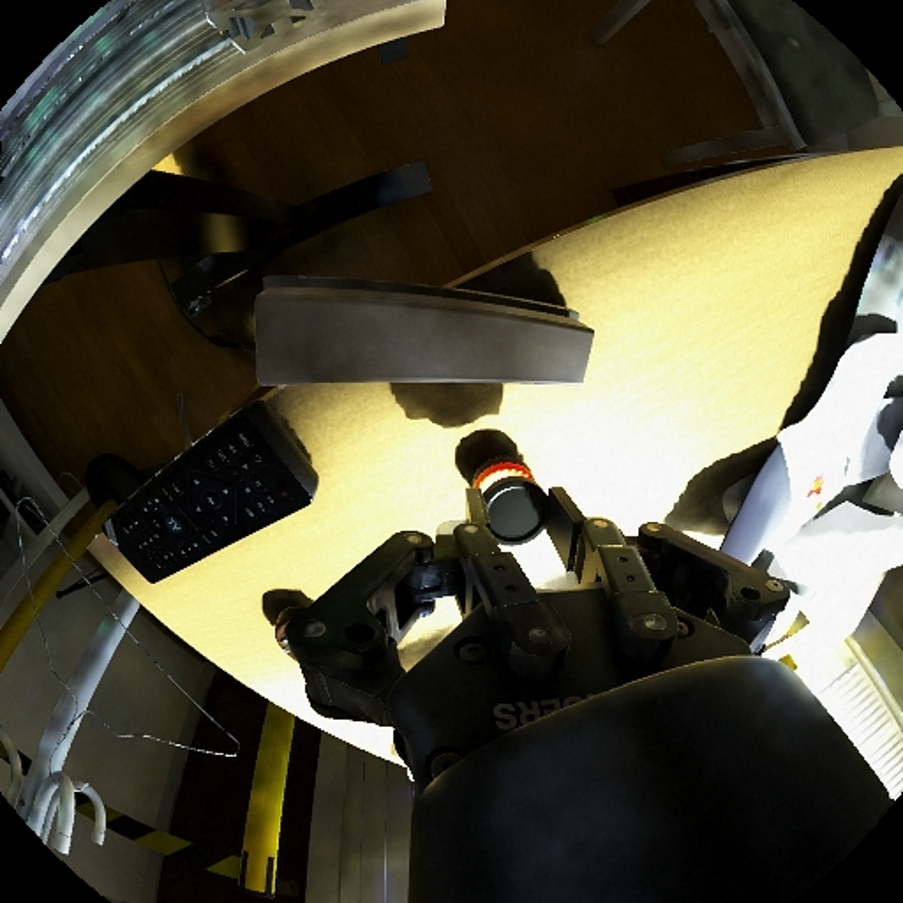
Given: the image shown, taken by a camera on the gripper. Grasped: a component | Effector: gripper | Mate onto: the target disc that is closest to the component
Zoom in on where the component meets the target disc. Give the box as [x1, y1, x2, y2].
[370, 410, 550, 590]
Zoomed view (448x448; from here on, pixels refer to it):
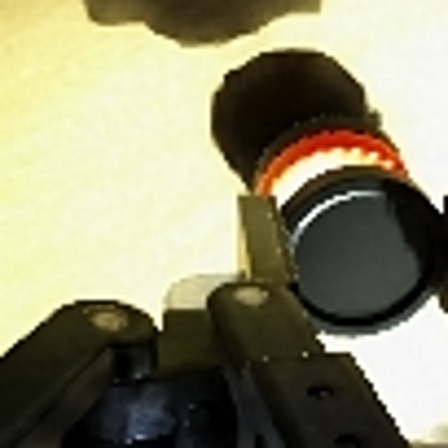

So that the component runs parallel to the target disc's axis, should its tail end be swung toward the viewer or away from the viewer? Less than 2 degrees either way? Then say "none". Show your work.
Leading end at (355, 245)
10 mm back along its center line: (365, 270)
If it were straight, that would be at (365, 280)
The difference has a component of 8.3 px toward the viewer
At about 4.38 px/mm, that's 8.3 / 4.38 = 1.9 mm
Its tail end leans asin(1.9 / 10) = 11° that way, so its leading end points away from the viewer
Answer: away

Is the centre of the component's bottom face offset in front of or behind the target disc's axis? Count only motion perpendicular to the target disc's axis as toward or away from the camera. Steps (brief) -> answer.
Leading end at (355, 245), target disc at (338, 214)
Gap along the axis ≈ 18.2 mm
Pushed straight on, it lands at (337, 189)
Its miss has a component of 23.7 px toward the viewer
Scale that way ≈ 4.07 px/mm
Offset = 23.7 / 4.07 = 5.8 mm
Answer: in front
